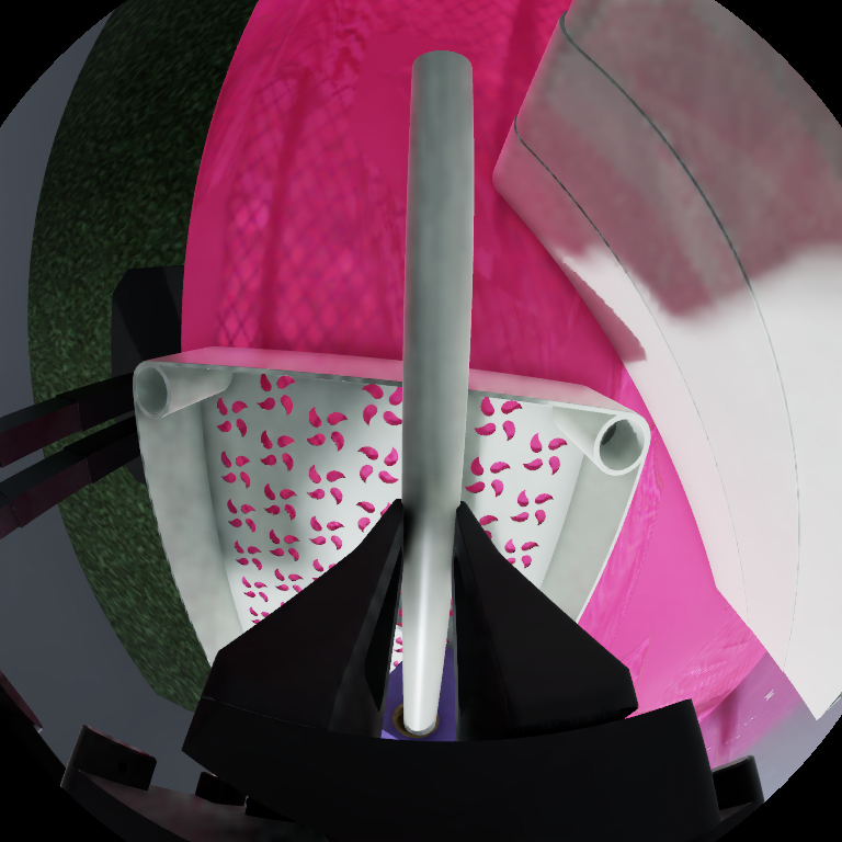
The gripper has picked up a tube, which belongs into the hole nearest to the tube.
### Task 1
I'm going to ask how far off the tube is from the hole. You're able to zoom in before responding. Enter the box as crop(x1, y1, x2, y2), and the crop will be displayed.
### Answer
crop(370, 660, 480, 770)
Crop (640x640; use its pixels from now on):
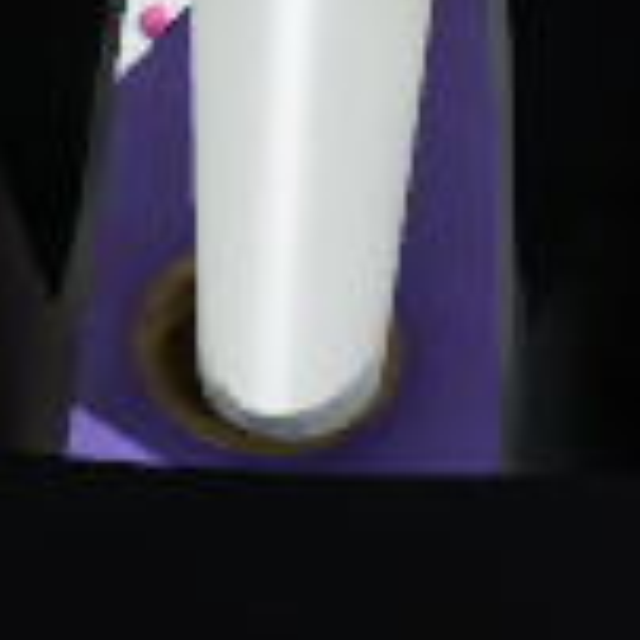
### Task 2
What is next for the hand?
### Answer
Swing the tube's rear end 4.5° right, pivoting on its leading end. Shift the tube 2.6 mm left and 2.6 mm away from the camera. Then slide it straight in.
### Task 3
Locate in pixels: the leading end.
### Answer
(290, 364)
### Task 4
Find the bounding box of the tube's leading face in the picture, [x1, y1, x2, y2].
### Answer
[199, 292, 381, 439]
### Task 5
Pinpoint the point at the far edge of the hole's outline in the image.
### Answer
(291, 257)
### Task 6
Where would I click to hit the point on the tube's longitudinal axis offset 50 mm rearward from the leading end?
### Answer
(304, 120)
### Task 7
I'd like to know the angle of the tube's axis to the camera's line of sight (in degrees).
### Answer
24.8°
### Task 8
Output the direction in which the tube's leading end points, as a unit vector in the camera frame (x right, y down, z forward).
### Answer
[-0.02, 0.96, 0.28]
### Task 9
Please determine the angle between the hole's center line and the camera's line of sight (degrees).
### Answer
25.5°
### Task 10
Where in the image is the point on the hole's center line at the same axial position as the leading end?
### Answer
(269, 338)
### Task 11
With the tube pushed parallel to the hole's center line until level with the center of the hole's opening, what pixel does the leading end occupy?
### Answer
(289, 369)
